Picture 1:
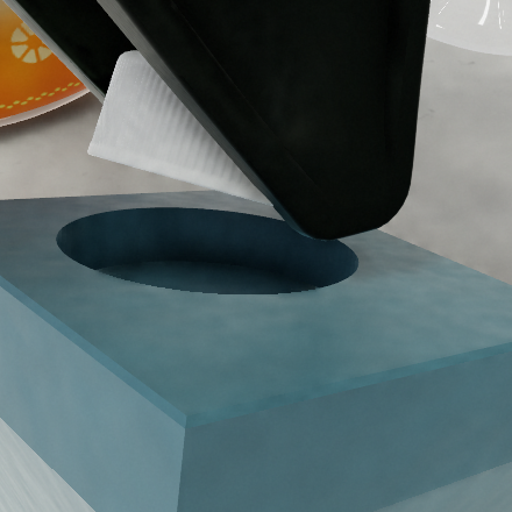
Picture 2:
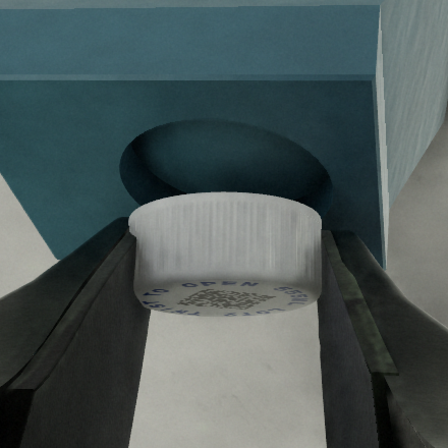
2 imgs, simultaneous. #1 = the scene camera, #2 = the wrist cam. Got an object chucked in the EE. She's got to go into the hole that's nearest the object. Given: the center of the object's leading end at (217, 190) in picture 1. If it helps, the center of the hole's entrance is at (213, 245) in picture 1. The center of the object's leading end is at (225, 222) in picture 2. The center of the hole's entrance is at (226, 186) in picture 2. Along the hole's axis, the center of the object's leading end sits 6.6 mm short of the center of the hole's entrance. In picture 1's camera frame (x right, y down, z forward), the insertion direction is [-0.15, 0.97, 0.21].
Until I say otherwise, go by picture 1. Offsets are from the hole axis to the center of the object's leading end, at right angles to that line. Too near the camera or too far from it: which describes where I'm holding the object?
Too far from it.
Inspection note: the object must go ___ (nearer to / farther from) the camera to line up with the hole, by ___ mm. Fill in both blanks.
Nearer to, 1 mm
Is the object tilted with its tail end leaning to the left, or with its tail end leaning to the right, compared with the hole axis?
right
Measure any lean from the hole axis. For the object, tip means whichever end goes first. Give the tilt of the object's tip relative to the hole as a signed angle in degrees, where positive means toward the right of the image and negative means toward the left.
-10°
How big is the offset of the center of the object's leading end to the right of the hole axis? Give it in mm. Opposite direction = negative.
0
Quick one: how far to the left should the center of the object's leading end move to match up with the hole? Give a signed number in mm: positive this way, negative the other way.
0
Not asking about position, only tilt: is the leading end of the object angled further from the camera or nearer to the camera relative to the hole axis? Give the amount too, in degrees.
13° nearer
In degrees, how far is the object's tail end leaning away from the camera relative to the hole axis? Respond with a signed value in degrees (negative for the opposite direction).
13
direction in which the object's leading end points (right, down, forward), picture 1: [-0.27, 0.96, -0.04]
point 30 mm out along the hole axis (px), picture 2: (196, 359)
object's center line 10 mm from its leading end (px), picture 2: (225, 284)
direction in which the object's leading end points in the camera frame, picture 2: [-0.01, -0.94, 0.34]
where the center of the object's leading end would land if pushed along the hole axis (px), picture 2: (231, 187)
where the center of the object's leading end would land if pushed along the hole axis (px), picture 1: (212, 243)
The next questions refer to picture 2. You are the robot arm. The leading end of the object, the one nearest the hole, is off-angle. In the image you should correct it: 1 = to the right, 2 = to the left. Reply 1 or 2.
1
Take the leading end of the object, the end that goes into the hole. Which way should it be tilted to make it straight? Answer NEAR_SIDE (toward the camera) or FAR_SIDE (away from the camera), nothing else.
FAR_SIDE
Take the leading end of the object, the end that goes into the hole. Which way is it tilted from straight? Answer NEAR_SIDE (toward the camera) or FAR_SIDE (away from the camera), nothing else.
NEAR_SIDE
